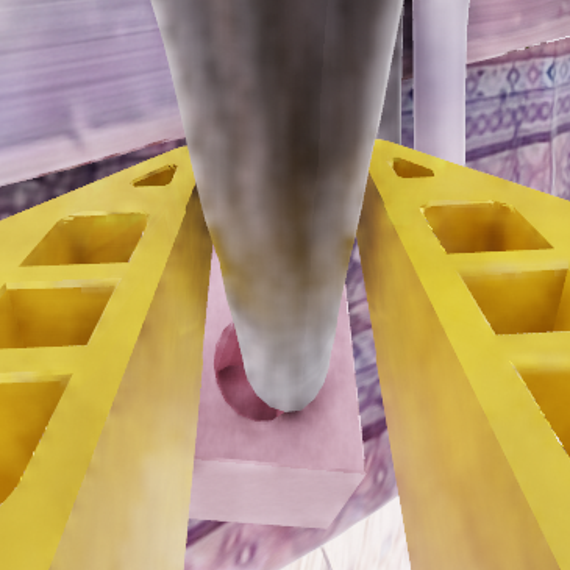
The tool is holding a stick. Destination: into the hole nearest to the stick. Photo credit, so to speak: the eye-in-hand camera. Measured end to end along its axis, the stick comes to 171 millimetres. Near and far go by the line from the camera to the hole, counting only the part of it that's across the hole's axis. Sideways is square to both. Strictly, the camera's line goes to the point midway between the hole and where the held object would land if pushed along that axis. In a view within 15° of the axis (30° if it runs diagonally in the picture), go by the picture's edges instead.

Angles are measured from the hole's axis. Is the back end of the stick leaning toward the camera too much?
Yes

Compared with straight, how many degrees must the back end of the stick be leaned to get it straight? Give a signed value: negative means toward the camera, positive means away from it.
+18.1°

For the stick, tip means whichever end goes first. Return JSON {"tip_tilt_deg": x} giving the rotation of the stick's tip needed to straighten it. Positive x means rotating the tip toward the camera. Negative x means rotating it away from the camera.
{"tip_tilt_deg": 18.1}

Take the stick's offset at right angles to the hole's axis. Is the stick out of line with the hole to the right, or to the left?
right

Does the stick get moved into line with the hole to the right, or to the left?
left

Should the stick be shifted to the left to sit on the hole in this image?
Yes

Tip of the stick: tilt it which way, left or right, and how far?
6.1° to the left

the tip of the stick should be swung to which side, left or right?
left
